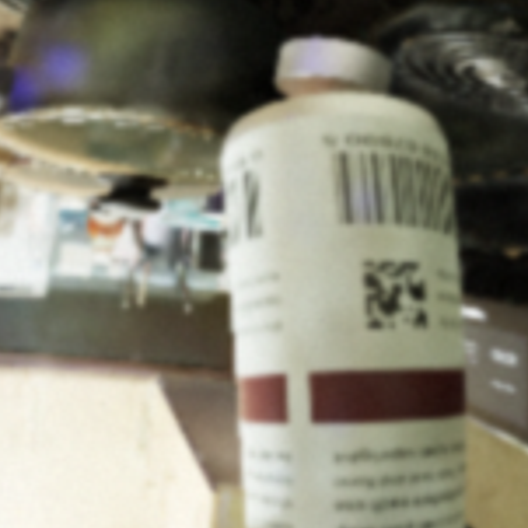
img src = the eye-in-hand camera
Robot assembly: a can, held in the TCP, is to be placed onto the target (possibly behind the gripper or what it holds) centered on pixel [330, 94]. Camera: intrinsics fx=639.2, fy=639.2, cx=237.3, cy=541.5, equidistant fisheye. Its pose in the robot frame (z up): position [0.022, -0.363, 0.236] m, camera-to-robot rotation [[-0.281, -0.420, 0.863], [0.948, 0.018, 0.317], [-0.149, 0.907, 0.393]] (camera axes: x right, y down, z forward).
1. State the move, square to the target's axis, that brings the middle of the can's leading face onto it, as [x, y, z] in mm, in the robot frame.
[-3.5, -3.5, 0.0]

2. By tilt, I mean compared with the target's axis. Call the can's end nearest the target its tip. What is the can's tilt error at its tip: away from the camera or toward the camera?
The tip is off by 8° away from the camera.

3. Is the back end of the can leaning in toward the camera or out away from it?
toward

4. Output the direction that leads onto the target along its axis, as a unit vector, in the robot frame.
[0.00, 0.00, -1.00]

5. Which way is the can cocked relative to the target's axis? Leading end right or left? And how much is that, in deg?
13° left

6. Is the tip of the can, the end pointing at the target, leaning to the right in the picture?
No

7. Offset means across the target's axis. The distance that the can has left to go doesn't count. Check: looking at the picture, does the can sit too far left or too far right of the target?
Too far right

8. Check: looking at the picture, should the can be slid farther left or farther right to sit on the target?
Farther left

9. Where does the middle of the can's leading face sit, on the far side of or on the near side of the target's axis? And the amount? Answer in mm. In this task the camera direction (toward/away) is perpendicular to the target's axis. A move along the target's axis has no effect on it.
Unclear from this view: somewhere between 1 mm to the far side and 13 mm to the far side. I'd look again from closer, or from another side.

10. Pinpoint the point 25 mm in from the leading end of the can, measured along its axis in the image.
[341, 229]

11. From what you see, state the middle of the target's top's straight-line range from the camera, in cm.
16.0 cm

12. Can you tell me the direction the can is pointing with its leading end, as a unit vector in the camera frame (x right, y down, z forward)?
[-0.07, -0.97, -0.25]

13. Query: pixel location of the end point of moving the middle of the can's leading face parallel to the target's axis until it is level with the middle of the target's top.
[337, 101]

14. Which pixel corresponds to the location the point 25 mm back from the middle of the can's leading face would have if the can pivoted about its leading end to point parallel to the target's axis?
[316, 230]
